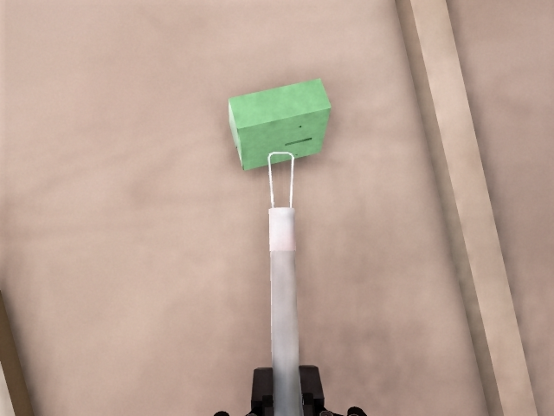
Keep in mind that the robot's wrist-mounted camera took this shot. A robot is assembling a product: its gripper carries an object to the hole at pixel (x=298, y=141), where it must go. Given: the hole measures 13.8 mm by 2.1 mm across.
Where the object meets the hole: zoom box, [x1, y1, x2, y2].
[220, 110, 340, 230]
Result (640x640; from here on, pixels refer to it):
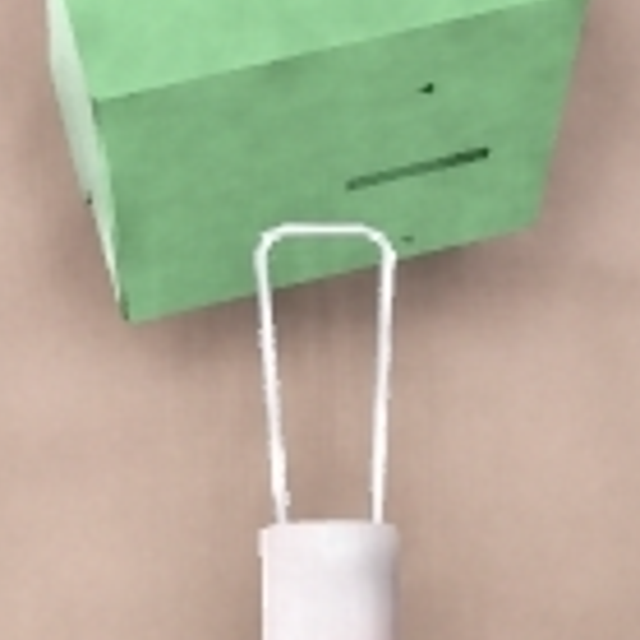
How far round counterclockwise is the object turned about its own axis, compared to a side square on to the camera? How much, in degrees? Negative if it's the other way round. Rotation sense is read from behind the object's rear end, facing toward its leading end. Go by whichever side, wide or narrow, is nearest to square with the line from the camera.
-4
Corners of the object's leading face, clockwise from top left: x=262, y=222, x=384, y=221, x=383, y=225, x=262, y=225
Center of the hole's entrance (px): x=418, y=169
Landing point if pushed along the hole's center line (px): x=317, y=204
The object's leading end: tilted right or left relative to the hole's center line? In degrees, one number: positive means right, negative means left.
15
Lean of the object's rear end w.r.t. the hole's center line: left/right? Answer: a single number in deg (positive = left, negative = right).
15
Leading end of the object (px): x=323, y=223
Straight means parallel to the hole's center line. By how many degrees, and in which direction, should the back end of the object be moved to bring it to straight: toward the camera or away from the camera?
7°, toward the camera
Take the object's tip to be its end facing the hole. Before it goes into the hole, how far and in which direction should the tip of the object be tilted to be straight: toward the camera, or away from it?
7° away from the camera
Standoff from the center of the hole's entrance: 2 mm
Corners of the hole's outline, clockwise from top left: x=345, y=180, x=491, y=145, x=489, y=158, x=345, y=192
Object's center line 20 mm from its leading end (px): x=328, y=437
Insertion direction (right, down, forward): [-0.27, -0.90, 0.34]
